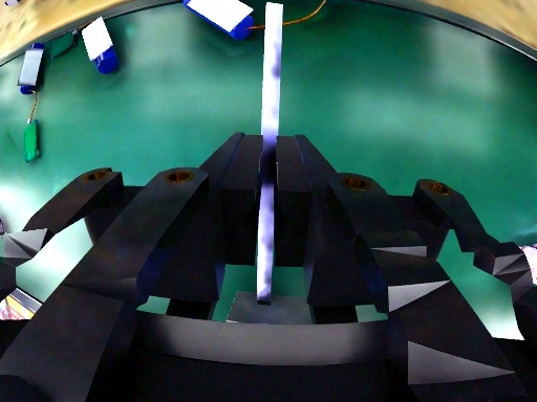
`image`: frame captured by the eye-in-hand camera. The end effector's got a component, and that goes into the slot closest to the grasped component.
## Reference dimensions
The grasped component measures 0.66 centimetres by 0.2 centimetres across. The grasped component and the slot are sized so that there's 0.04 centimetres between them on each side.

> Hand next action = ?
Tilt the component's tail end 4° towards the camera, pivoting on its leading end. Roll it 22° clockwise, as seen from its tail end. Then guide it straight in.
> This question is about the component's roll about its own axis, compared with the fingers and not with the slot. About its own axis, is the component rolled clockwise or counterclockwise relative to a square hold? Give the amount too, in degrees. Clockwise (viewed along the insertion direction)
Unclear from this view: probably between 1° clockwise and 28° counterclockwise. A closer look or another angle would help.
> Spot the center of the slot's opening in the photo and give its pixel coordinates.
(263, 303)
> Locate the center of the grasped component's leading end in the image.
(263, 299)
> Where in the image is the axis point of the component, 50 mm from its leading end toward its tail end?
(266, 208)
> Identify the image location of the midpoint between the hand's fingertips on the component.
(268, 161)
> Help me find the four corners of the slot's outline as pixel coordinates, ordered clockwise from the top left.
(257, 300), (271, 302), (270, 305), (256, 303)
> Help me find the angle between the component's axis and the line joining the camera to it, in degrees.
51°
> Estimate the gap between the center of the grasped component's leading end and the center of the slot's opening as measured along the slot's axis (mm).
3 mm
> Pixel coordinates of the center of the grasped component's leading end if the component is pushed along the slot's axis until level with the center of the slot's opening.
(263, 302)
